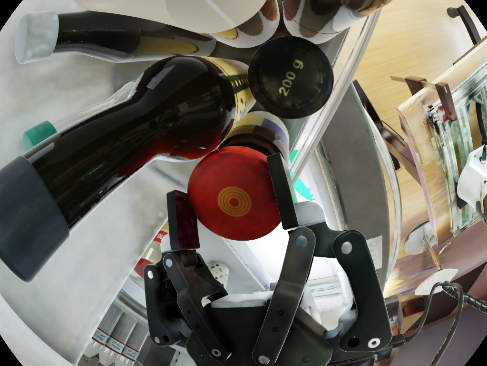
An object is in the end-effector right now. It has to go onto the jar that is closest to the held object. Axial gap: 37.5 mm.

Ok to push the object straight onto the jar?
No. Swing the object's back end 6.9° away from the viewer, pivoting on its leading end. Shift the object 6 mm away from the viewer. Then slide it straight on.
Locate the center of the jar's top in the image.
[246, 173]
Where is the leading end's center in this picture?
[238, 193]
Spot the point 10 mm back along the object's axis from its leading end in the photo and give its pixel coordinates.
[234, 201]
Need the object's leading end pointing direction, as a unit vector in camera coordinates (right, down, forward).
[0.19, -0.42, 0.89]
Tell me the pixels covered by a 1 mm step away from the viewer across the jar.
1.0
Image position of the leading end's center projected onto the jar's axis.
[235, 199]
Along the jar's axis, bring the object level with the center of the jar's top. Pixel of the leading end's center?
[249, 167]
